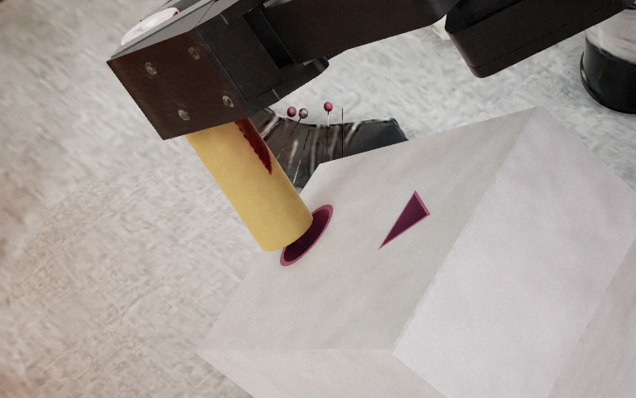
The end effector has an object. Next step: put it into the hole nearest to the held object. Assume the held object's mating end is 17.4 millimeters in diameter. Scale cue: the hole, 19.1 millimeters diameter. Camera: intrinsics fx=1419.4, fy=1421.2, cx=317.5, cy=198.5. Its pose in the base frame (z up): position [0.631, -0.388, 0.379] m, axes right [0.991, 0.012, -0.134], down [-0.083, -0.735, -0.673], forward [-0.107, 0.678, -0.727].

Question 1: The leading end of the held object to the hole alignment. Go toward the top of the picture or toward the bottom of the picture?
up
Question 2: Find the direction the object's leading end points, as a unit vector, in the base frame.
[0.40, -0.32, -0.86]
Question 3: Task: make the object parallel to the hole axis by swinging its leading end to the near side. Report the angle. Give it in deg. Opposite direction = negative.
5
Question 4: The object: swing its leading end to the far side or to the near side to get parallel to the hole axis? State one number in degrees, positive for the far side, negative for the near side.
-5
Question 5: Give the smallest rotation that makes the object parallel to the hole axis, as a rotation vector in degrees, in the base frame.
[2, -15, 6]
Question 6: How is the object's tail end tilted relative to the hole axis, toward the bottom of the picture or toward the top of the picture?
up
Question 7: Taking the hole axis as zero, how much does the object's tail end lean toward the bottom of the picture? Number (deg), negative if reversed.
-16
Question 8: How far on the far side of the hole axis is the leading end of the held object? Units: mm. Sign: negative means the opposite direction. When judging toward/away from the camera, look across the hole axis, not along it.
-1
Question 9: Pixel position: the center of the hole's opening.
(306, 235)
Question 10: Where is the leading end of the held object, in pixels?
(287, 232)
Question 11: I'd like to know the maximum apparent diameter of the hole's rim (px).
67 px
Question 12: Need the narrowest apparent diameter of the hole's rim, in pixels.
21 px
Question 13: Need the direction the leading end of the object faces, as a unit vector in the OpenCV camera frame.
[0.51, 0.78, 0.37]
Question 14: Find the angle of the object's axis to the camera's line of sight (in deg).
68°
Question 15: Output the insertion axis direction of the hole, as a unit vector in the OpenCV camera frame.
[0.73, 0.61, 0.30]
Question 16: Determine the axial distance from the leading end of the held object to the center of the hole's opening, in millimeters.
5 mm
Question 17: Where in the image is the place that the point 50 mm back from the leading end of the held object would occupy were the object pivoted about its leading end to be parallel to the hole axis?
(151, 121)
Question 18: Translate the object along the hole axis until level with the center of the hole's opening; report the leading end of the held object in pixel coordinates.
(300, 243)
